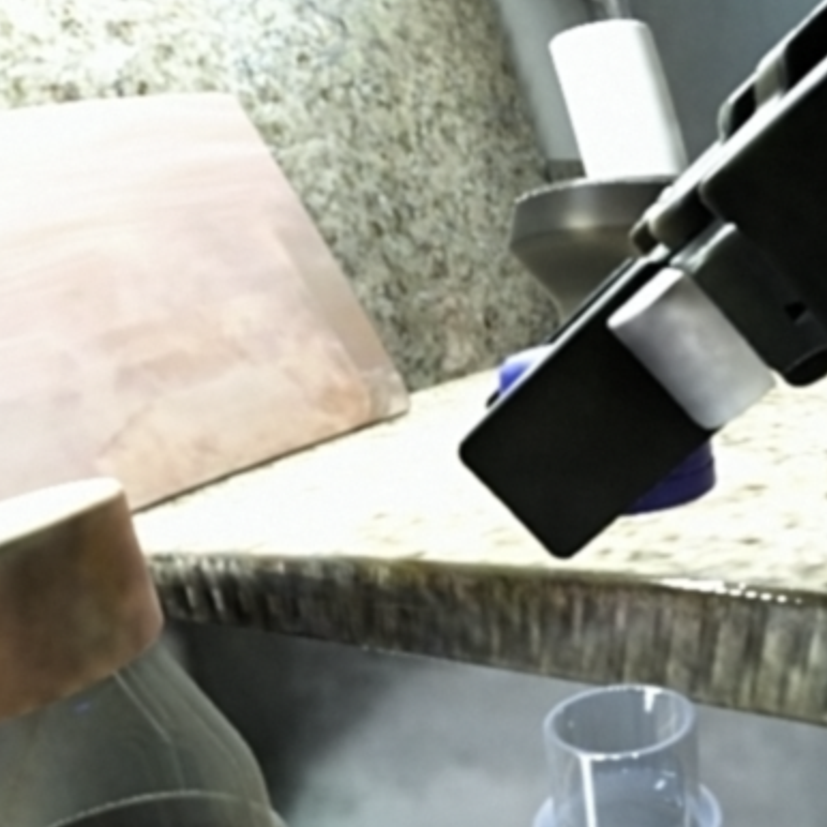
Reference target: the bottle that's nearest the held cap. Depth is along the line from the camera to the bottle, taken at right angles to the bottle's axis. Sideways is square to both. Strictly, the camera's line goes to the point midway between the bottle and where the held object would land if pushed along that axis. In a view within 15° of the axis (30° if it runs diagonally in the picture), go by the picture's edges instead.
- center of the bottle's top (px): (620, 719)
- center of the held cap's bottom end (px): (617, 489)
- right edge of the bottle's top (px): (697, 712)
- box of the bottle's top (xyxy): [543, 684, 697, 760]
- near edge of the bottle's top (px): (622, 760)
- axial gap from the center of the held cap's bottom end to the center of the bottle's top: 35 mm
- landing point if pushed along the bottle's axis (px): (641, 699)
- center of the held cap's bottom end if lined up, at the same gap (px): (594, 502)
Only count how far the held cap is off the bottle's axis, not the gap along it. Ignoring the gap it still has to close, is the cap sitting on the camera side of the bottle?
No
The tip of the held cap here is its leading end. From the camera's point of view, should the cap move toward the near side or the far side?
Toward the near side.
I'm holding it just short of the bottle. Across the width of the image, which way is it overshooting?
To the right.
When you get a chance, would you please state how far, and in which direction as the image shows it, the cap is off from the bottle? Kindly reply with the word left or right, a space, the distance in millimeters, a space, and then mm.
right 4 mm
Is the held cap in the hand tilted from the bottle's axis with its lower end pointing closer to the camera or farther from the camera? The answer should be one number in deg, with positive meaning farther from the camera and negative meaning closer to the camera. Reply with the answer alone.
1
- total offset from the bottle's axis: 7 mm
